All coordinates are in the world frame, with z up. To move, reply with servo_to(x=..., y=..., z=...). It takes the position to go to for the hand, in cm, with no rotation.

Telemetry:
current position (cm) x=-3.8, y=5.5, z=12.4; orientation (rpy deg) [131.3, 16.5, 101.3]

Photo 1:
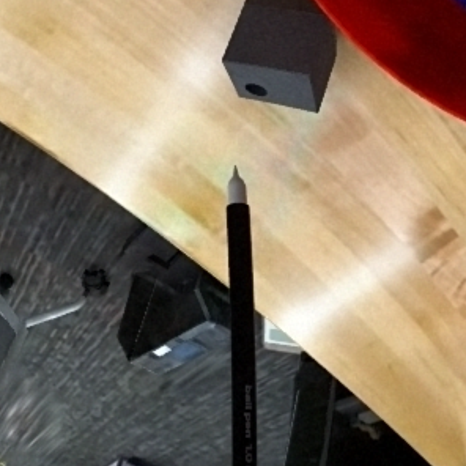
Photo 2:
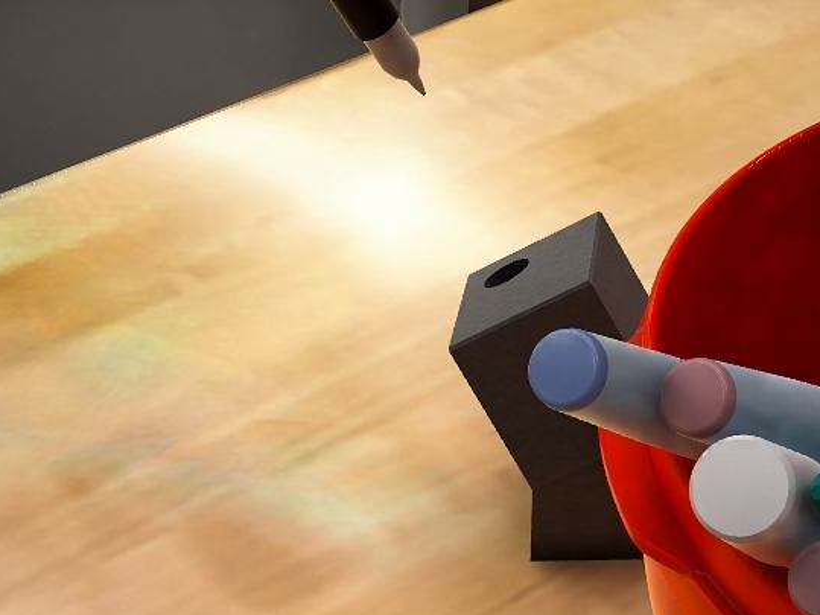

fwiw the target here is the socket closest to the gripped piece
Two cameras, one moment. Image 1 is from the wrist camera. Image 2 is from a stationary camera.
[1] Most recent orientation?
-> [131.3, 16.5, 101.3]
